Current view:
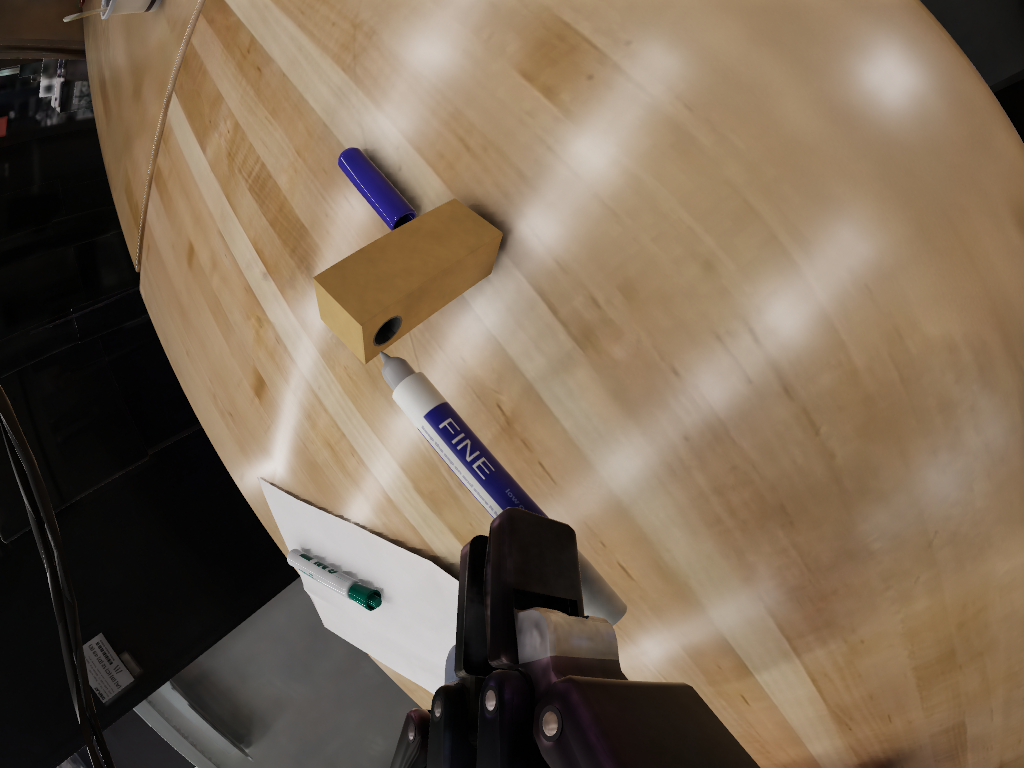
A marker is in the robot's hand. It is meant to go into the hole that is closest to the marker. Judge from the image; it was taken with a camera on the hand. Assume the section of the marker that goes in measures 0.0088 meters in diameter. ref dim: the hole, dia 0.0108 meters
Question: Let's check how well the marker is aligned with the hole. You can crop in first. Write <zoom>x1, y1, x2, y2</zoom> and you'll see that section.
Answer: <zoom>310, 290, 480, 460</zoom>
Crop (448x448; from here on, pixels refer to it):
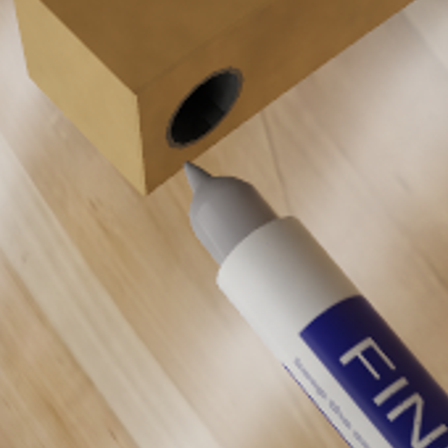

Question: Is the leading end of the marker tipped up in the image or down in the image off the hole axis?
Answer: Up

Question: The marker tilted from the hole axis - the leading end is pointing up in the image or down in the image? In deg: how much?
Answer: 6 degrees up

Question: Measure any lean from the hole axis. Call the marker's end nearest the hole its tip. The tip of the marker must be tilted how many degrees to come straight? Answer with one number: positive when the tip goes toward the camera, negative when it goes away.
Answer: +4°

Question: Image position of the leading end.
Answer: (186, 163)

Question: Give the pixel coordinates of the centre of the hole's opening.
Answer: (205, 108)

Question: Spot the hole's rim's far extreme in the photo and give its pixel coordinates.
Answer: (218, 122)

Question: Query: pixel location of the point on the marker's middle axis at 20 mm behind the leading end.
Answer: (286, 287)

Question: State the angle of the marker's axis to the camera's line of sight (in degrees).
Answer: 61

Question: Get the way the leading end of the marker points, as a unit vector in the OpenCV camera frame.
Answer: [-0.66, -0.71, 0.25]

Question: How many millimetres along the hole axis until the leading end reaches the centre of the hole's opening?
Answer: 3 mm

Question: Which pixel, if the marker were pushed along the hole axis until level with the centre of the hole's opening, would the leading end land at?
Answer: (169, 147)

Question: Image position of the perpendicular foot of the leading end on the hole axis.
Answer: (221, 124)
